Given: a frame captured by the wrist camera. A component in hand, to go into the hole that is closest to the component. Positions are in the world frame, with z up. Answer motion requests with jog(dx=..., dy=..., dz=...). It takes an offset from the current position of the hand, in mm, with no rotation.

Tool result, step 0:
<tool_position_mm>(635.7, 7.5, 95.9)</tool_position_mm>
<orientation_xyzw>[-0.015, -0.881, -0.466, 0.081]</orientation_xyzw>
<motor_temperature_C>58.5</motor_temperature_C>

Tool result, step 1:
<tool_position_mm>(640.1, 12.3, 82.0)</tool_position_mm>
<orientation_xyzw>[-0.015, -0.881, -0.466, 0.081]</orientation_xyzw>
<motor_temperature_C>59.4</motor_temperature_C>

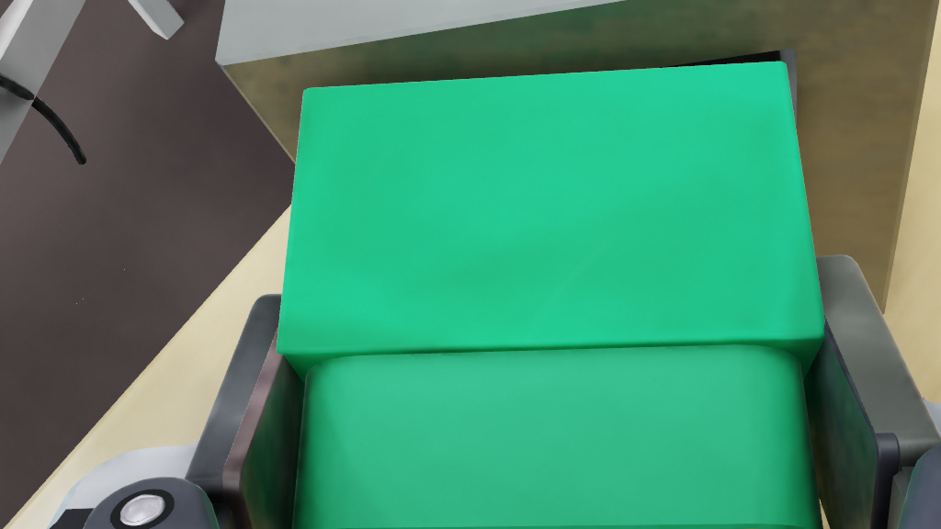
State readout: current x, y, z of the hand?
(640.1, 12.3, 82.0)
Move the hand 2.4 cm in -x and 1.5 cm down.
jog(dx=-24.0, dy=0.0, dz=-15.0)
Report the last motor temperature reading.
59.4 C
